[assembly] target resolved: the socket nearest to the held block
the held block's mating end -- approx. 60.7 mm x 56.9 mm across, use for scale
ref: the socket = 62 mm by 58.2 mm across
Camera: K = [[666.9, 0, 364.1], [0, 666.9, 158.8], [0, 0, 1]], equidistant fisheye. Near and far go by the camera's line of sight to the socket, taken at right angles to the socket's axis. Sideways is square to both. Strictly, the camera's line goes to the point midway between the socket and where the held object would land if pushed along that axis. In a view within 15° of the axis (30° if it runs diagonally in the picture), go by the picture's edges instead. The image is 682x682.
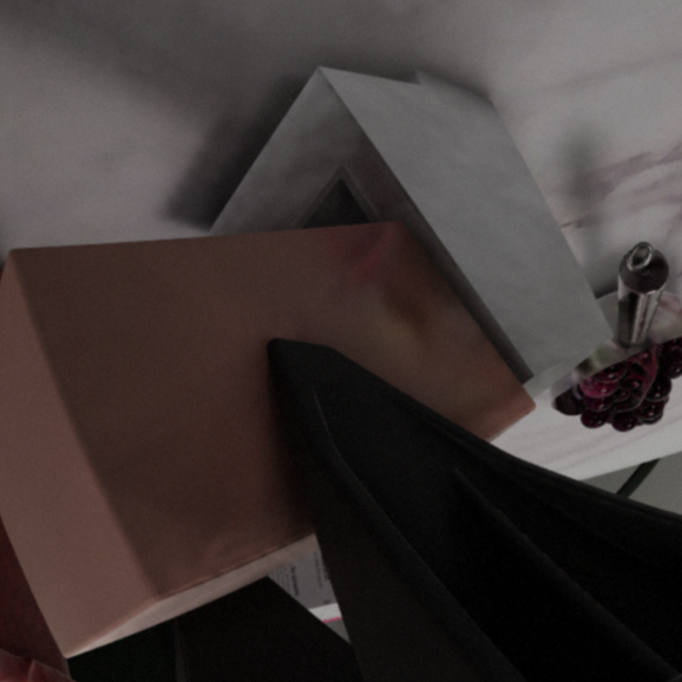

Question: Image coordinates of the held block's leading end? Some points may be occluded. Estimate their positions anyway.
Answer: (395, 376)
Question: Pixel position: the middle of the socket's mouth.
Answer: (332, 327)
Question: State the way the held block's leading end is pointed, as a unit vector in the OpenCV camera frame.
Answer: [0.66, 0.01, 0.75]
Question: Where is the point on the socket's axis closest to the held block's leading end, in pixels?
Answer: (330, 327)
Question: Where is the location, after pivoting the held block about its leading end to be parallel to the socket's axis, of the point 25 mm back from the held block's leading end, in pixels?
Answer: (326, 397)
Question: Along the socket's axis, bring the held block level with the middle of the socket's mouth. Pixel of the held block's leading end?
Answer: (398, 376)
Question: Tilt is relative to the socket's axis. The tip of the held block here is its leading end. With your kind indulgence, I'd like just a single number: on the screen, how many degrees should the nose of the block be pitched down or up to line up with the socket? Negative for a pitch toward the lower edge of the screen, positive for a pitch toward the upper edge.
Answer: -2°
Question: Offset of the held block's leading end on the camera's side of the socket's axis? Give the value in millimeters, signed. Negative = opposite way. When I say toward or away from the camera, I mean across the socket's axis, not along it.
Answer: 19.7
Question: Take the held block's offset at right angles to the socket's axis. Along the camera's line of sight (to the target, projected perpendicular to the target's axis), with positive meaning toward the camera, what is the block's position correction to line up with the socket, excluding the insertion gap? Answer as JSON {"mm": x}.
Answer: {"mm": -19.7}
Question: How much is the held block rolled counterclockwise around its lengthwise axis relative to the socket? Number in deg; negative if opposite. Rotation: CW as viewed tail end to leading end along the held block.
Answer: 1
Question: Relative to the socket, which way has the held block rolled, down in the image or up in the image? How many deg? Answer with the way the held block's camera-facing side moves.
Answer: Up, 1 deg
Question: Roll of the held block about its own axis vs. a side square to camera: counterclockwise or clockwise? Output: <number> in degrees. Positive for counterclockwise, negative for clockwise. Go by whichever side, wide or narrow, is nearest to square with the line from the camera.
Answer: 17
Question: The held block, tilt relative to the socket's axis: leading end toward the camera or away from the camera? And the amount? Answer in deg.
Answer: Away, 1 deg
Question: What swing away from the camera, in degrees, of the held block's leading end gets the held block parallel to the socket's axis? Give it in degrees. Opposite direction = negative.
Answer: -1
